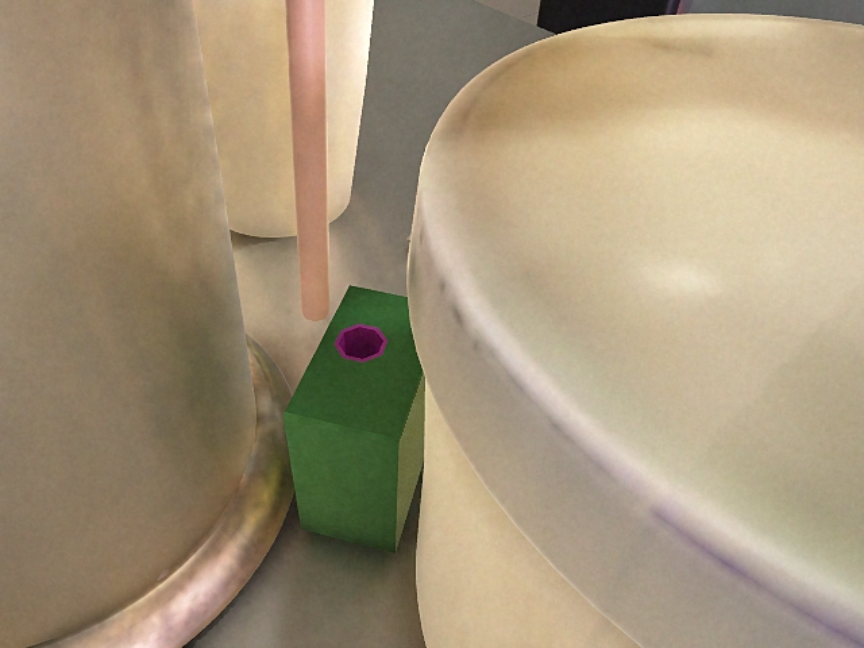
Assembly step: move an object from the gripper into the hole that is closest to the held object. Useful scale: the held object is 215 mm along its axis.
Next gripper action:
Swing the object's top 2° left, pivoting on its leading end. Move the object 9.0 mm right and 3.2 mm toward the camera. Then slide it straight in.
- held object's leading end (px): (315, 312)
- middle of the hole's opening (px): (361, 342)
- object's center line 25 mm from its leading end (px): (312, 210)
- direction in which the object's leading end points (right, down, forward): [-0.09, 0.72, 0.69]
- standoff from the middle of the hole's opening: 6.3 mm
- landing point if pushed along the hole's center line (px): (317, 334)
